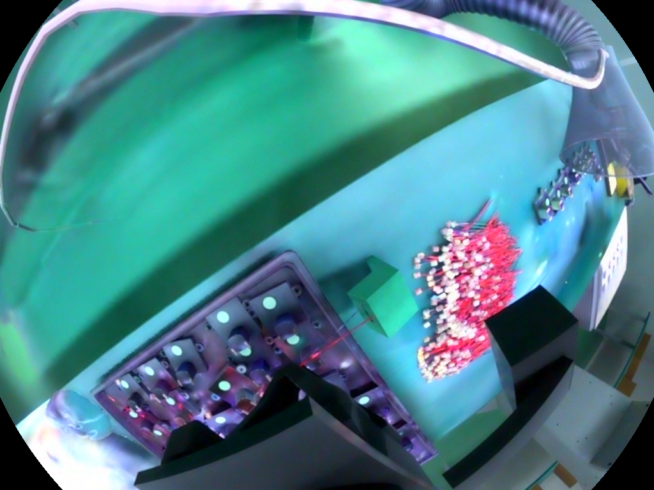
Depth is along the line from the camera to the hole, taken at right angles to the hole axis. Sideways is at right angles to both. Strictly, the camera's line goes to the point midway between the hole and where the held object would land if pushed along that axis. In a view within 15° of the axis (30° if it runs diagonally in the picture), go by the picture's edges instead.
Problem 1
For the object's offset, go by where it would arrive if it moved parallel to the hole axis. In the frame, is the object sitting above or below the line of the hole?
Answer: Above

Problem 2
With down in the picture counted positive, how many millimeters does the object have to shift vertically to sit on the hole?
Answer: 1 mm

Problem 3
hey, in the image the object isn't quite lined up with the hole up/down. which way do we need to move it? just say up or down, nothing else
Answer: down

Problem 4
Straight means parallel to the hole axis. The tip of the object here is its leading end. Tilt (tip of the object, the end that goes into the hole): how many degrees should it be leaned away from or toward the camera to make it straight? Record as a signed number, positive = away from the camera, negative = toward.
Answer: 9°

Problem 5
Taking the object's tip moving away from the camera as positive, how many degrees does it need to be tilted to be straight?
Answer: 9°

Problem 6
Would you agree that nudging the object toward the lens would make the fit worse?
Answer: Yes
